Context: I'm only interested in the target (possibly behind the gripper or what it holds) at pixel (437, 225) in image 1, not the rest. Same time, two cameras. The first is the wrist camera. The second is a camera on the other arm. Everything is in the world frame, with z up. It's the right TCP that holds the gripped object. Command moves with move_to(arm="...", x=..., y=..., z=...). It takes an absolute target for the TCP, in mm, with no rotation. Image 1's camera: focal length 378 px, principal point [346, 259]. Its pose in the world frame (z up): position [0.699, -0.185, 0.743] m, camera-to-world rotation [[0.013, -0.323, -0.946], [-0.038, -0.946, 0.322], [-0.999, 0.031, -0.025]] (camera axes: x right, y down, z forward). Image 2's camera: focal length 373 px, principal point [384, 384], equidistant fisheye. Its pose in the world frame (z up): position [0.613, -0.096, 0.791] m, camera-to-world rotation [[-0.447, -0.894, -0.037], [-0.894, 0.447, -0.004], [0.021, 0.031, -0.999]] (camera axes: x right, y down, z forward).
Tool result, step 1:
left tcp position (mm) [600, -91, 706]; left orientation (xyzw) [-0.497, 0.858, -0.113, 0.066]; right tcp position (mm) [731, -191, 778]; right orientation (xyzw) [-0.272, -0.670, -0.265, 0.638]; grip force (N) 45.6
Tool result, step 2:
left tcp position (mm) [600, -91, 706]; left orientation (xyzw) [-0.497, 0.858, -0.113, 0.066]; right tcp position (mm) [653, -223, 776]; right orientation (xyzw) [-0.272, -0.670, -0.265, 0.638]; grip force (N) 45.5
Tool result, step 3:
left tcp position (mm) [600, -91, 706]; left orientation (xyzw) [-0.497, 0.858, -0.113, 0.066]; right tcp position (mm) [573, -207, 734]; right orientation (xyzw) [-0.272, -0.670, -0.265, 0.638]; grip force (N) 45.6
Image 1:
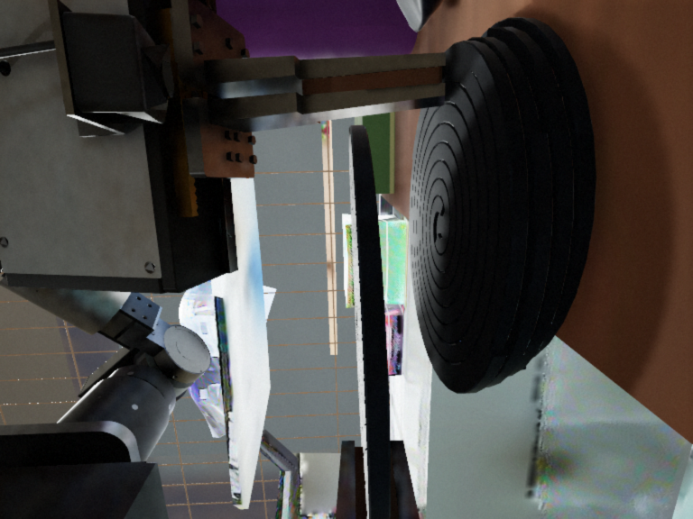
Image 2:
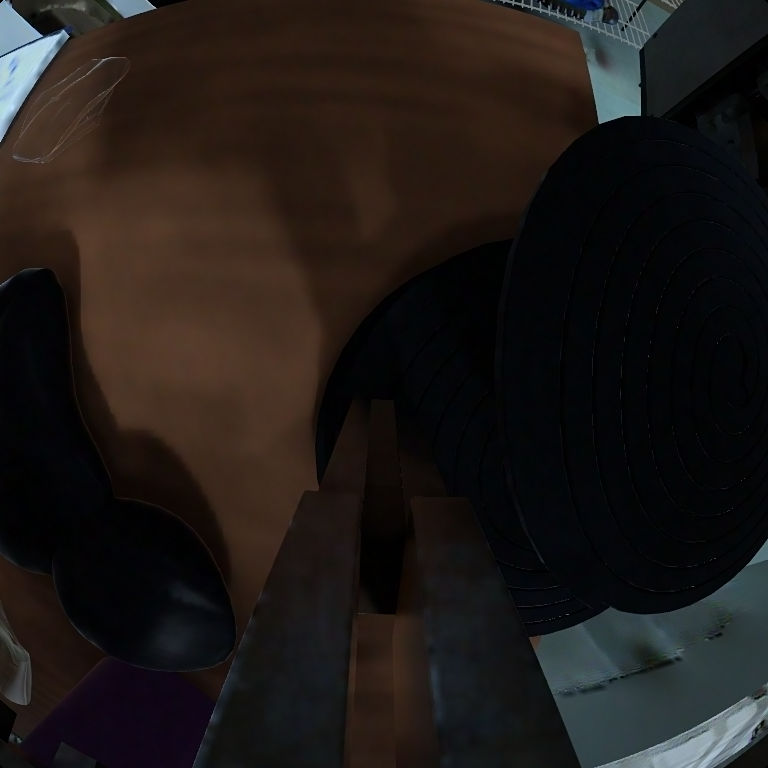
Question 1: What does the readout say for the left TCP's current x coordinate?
600
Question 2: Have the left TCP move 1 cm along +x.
move_to(arm="left", x=610, y=-91, z=706)
